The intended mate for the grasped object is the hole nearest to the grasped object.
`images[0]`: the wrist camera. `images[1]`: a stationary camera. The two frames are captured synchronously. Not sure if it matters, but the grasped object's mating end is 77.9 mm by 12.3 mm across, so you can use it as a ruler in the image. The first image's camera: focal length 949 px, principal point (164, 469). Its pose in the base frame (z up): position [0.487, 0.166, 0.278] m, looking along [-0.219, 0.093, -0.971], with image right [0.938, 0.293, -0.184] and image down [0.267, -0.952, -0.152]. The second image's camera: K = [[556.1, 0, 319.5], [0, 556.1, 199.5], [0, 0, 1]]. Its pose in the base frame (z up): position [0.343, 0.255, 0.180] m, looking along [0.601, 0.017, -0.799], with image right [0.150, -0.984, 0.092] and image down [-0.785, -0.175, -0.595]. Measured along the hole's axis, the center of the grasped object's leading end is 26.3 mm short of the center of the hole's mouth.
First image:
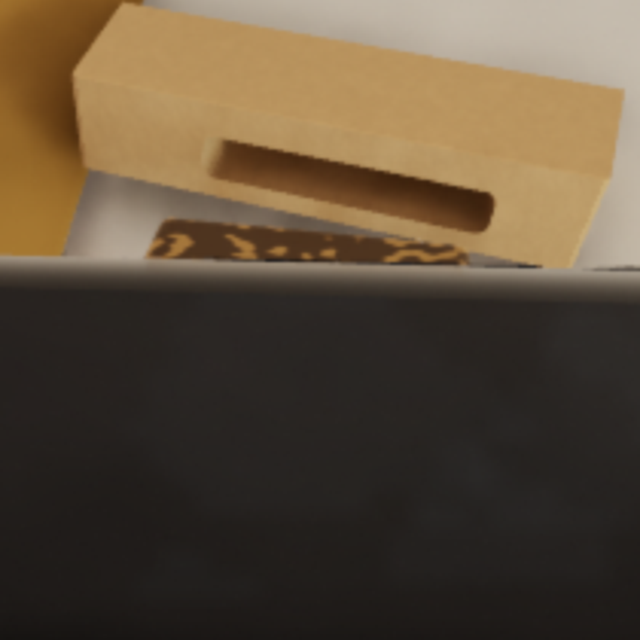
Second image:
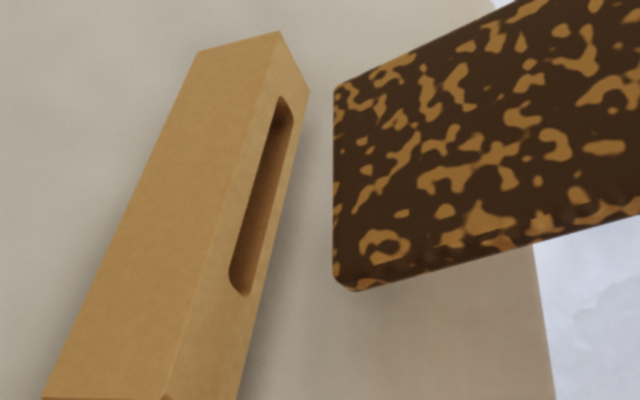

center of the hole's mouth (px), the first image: (342, 184)
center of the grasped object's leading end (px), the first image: (310, 246)
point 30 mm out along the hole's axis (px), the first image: (313, 258)
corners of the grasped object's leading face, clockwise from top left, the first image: (164, 213), (469, 242), (461, 280), (165, 250)
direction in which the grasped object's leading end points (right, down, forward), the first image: [0.24, -0.68, 0.69]
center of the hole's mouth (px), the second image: (265, 186)
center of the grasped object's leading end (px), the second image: (338, 179)
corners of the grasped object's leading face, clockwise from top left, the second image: (330, 86), (346, 105), (348, 295), (327, 279)
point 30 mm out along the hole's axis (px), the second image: (350, 173)
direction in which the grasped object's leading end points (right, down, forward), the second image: [-0.84, 0.31, 0.44]
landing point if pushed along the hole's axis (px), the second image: (264, 189)
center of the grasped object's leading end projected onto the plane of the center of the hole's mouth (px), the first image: (336, 182)
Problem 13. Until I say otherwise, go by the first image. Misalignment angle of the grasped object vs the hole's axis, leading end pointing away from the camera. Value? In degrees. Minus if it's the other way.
+12.0
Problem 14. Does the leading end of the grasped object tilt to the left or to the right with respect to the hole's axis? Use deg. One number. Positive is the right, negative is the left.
-4.1
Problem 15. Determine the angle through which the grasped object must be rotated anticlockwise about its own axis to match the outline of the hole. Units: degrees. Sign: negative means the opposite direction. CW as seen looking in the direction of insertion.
-3.5
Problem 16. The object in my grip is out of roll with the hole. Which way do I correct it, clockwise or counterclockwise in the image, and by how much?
Clockwise, by 3.5°.
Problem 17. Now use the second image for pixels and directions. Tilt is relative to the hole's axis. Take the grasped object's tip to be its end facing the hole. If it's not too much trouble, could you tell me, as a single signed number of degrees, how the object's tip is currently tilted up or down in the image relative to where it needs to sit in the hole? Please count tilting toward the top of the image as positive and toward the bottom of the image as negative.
-12.1°
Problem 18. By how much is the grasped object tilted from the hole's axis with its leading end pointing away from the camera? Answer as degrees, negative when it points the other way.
+3.9
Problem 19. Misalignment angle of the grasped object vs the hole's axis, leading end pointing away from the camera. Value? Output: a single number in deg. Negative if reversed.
+3.9
